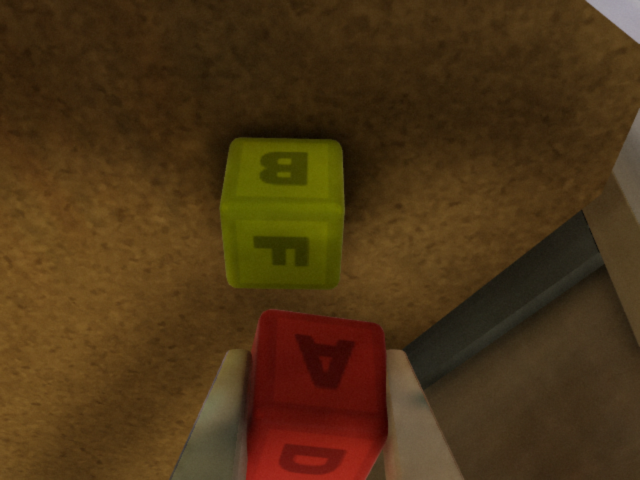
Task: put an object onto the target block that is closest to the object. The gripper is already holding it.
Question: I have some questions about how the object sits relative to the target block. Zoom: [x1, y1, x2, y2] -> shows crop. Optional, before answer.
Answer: [110, 100, 490, 480]
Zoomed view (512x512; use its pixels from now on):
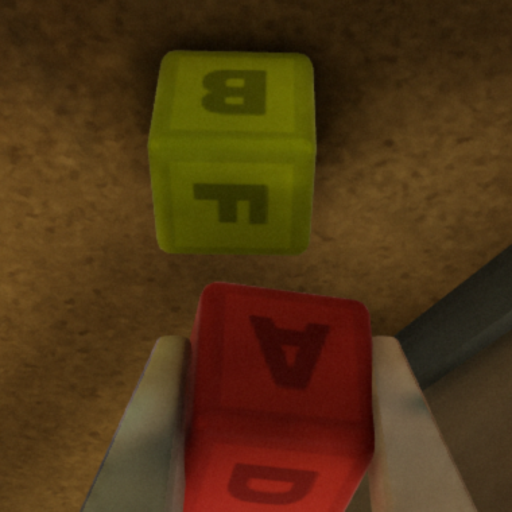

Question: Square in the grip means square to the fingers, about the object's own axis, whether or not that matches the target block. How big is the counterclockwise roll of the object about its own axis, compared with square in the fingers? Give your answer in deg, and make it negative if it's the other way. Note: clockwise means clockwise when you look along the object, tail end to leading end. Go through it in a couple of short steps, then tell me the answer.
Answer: Across its leading end, its midline runs from (194,325) to (347,344)
Square in the fingers, that would run from (193,334) to (349,335)
So it's rolled about 11° clockwise
Answer: -11

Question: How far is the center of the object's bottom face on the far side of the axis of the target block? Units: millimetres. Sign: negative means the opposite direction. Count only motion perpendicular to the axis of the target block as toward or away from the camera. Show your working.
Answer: Leading end at (271,335), target block at (232,207)
Gap along the axis ≈ 18.7 mm
Pushed straight on, it lands at (272,268)
Its miss has a component of 59.6 px away from the camera
Scale that way ≈ 3.13 px/mm
Offset = 59.6 / 3.13 = 19.0 mm
Answer: 19.0

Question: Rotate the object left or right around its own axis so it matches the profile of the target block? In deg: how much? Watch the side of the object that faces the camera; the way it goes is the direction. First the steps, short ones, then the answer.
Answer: Across its leading end, its midline runs from (194,325) to (347,344)
Matched to the target block, that would run from (193,334) to (349,335)
So it's rolled about 11° right
Answer: left, 11 deg

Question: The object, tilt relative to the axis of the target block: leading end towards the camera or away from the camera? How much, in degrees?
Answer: 0 deg

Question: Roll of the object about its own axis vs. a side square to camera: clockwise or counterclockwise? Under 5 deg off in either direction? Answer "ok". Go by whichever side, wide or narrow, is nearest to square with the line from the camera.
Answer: clockwise

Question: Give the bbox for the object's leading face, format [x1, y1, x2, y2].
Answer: [183, 274, 368, 387]

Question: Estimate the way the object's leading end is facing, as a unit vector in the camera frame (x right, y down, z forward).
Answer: [-0.01, -0.69, 0.72]

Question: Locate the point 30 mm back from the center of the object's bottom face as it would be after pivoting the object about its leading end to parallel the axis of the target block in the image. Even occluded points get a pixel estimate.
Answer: (270,464)

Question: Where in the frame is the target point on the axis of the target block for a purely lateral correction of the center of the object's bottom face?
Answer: (228,274)
